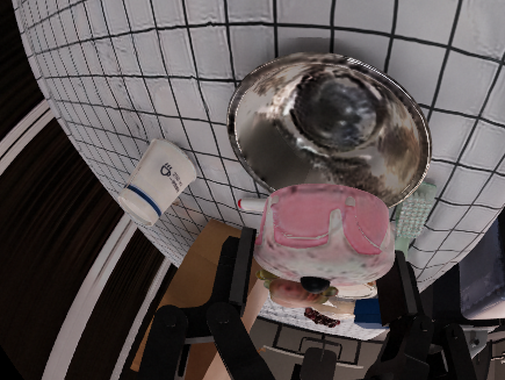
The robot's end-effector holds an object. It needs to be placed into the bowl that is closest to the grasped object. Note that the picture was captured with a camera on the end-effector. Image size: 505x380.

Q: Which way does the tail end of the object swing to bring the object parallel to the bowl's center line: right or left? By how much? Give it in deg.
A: 10 degrees left
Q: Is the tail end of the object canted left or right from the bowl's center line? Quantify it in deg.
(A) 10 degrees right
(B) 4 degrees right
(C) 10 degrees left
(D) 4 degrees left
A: A
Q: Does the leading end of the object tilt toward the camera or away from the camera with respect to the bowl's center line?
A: toward
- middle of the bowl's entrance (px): [322, 155]
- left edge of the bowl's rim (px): [231, 129]
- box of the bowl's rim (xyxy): [231, 60, 425, 214]
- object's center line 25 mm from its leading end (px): [325, 254]
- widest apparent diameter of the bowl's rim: 198 px
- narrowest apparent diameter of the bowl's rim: 148 px
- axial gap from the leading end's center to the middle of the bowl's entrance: 36.6 mm
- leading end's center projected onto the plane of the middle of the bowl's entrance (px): [340, 162]
